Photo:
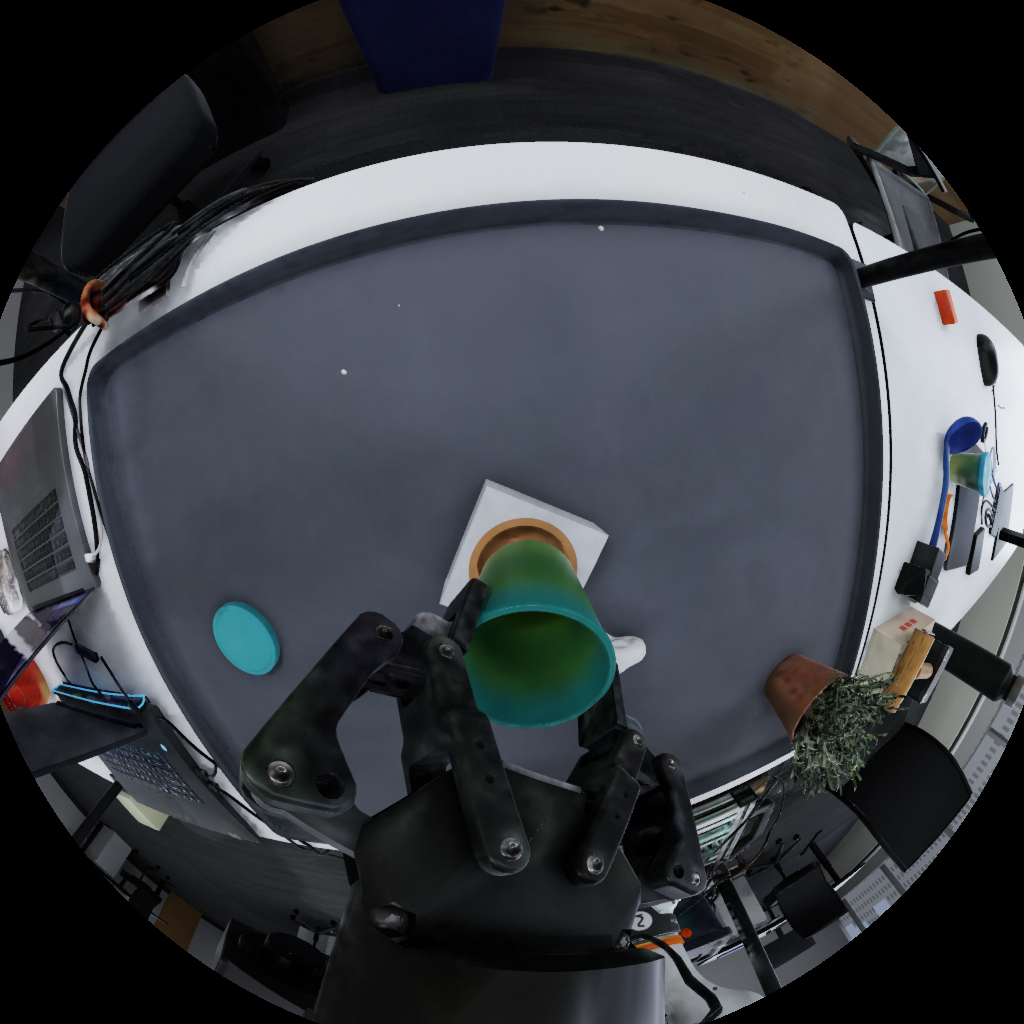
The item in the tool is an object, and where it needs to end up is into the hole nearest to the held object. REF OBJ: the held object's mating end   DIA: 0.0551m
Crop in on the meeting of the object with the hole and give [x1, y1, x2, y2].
[380, 440, 660, 720]
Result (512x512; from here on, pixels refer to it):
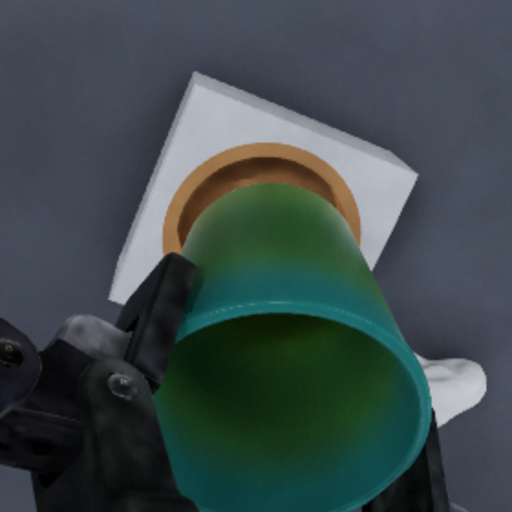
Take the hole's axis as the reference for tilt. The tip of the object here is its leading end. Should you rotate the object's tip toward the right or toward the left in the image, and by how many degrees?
Toward the left, 7°
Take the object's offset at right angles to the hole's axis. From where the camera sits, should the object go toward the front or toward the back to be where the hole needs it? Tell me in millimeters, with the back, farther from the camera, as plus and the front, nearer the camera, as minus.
+4.8 mm
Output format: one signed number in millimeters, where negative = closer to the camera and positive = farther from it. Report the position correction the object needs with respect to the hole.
4.8
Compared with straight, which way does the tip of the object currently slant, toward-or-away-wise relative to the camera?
Toward the camera
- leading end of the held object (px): (270, 258)
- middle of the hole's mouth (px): (263, 240)
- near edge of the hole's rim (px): (239, 160)
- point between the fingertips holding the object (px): (286, 344)
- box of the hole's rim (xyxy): [176, 157, 347, 317]
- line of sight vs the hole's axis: 22 deg
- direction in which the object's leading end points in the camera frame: [0.02, -0.31, 0.95]
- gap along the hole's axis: 28.0 mm
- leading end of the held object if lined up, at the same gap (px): (272, 272)
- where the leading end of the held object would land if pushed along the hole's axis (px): (260, 227)
